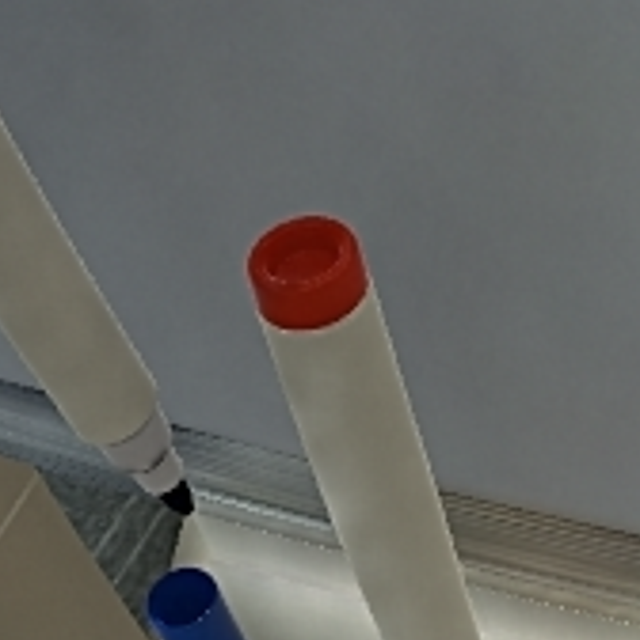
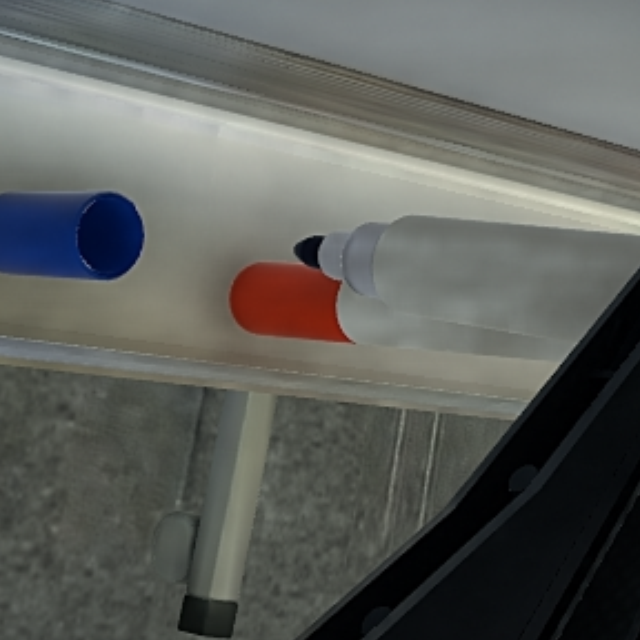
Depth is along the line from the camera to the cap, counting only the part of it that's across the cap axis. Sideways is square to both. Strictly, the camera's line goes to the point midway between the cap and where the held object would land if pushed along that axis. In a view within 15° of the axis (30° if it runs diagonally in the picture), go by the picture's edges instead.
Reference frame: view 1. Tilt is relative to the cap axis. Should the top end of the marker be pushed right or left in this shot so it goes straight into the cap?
Right.
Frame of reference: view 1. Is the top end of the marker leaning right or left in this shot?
Left.
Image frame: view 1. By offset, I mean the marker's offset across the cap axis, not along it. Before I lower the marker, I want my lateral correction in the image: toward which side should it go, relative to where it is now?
The left.
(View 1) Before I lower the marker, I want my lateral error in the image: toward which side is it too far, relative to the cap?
The right.
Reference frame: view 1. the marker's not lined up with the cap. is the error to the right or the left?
to the right
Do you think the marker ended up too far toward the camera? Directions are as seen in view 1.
Yes
